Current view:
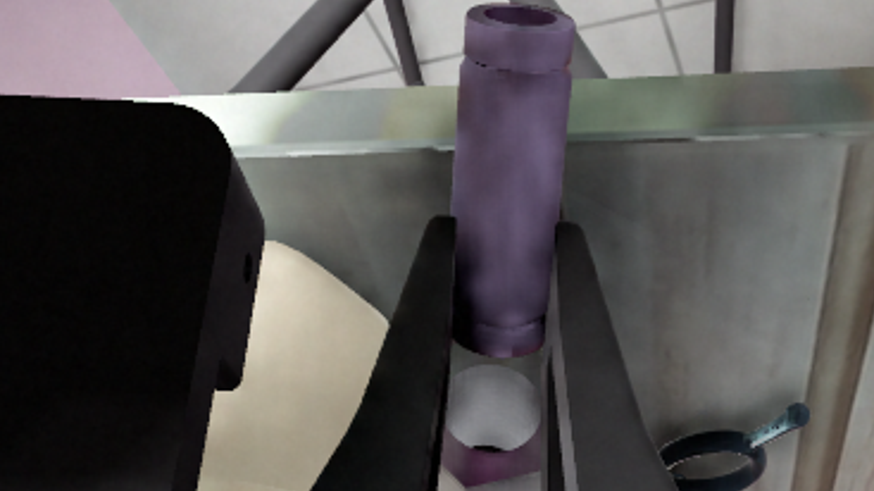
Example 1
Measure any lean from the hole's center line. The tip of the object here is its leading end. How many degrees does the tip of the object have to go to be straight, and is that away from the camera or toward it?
25°, away from the camera
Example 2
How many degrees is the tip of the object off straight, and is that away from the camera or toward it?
25°, toward the camera
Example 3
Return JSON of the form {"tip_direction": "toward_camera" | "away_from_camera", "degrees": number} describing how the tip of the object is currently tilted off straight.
{"tip_direction": "toward_camera", "degrees": 25}
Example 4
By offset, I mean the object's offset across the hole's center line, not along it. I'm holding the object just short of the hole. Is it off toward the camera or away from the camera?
It's off away from the camera.
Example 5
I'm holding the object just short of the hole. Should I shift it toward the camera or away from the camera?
I should shift it toward the camera.
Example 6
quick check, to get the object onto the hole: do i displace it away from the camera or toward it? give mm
toward the camera, 1.5 mm
